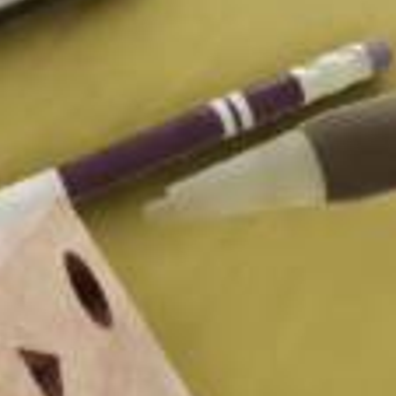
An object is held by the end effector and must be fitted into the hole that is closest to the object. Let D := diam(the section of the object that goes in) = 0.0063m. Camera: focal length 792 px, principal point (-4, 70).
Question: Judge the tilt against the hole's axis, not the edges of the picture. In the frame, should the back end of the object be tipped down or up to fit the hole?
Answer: up

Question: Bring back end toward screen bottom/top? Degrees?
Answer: Toward screen top, 13°

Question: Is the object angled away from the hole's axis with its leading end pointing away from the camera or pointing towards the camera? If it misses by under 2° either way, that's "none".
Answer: towards

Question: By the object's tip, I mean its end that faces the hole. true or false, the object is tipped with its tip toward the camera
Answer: true

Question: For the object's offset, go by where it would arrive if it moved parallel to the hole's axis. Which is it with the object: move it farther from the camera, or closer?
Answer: Move it closer to the camera, 4.3 mm.
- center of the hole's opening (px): (88, 289)
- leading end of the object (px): (144, 211)
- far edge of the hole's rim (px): (98, 282)
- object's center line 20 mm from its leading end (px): (321, 161)
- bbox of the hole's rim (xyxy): [64, 250, 112, 330]
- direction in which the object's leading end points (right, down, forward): [-0.95, 0.29, 0.10]
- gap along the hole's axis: 8.8 mm
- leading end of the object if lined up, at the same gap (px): (158, 250)
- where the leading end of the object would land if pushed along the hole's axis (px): (78, 249)
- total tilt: 18°
